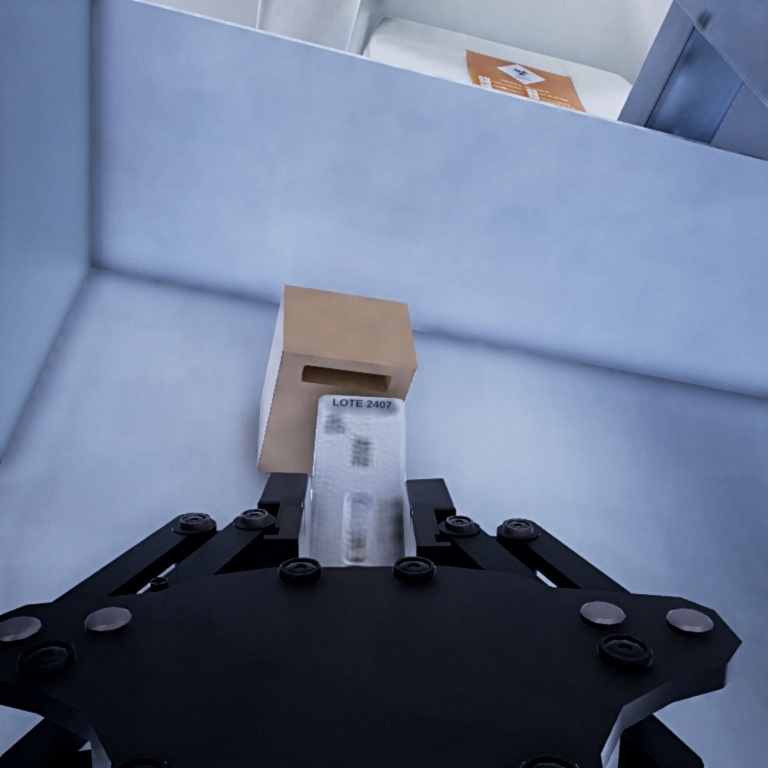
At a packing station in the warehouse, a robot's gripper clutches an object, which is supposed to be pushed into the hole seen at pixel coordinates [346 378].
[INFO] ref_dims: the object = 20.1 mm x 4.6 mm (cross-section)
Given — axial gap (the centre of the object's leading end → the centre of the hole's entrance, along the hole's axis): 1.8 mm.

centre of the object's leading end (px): [362, 401]
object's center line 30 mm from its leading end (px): [357, 515]
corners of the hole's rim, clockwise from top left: [304, 364], [392, 376], [386, 392], [300, 381]
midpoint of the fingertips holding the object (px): [357, 509]
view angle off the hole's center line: 43°
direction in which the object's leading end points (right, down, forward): [0.01, -0.79, 0.62]
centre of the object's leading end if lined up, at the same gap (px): [346, 384]
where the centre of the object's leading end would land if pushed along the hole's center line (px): [361, 396]
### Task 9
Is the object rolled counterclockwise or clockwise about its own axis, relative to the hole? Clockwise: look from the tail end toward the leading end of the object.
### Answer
counterclockwise
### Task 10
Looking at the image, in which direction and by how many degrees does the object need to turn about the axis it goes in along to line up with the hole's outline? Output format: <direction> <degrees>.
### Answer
clockwise 10
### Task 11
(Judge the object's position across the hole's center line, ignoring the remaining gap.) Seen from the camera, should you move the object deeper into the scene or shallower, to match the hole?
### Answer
Shallower
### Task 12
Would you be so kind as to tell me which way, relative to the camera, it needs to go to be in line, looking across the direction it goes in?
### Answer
Toward the camera
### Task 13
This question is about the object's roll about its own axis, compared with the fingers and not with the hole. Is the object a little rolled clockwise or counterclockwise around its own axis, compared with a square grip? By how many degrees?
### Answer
clockwise, 1°
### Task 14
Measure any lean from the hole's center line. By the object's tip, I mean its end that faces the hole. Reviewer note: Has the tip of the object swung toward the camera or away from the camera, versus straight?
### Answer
The tip has swung 8° toward the camera.
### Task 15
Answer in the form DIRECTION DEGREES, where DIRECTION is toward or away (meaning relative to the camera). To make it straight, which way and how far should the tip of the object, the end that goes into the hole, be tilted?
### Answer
away 8
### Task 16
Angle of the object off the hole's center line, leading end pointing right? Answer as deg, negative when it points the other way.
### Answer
6
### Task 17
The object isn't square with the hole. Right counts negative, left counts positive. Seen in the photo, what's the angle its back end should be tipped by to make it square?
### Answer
-6°
